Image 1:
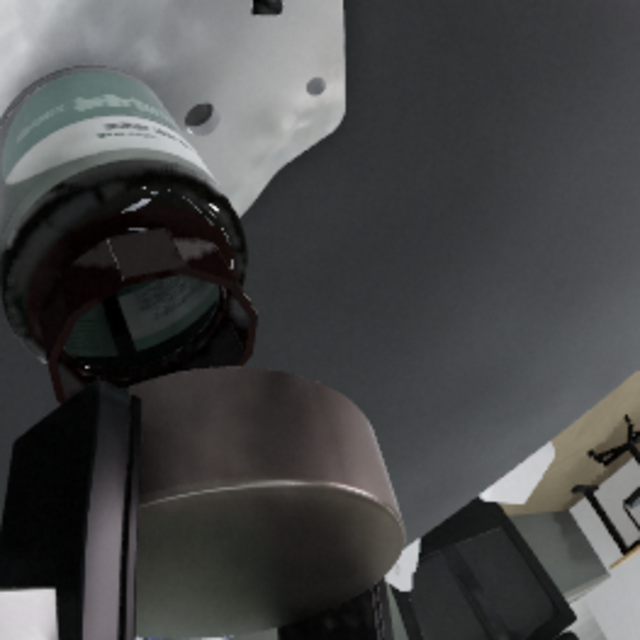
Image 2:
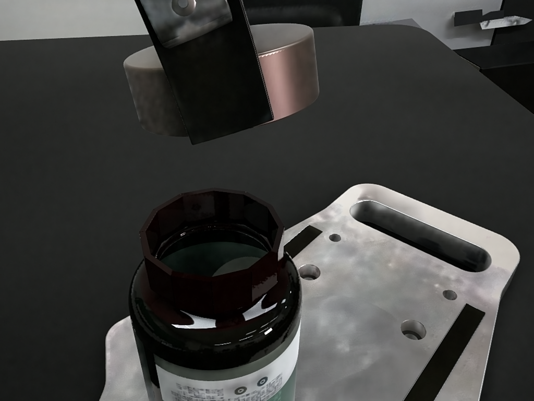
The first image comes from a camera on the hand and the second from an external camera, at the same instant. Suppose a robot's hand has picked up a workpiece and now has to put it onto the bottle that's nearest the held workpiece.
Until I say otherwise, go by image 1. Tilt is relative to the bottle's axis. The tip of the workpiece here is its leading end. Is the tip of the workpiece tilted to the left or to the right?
The tip is tilted to the right.
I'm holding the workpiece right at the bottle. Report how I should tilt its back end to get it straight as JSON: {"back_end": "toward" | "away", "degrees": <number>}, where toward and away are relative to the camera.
{"back_end": "away", "degrees": 4}
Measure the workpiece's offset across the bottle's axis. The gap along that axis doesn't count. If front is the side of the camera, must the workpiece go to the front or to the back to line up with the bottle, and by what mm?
To the back, 11.9 mm.
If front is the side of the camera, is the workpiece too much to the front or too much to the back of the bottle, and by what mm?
Too much to the front, 11.9 mm.
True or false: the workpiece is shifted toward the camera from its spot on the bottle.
True
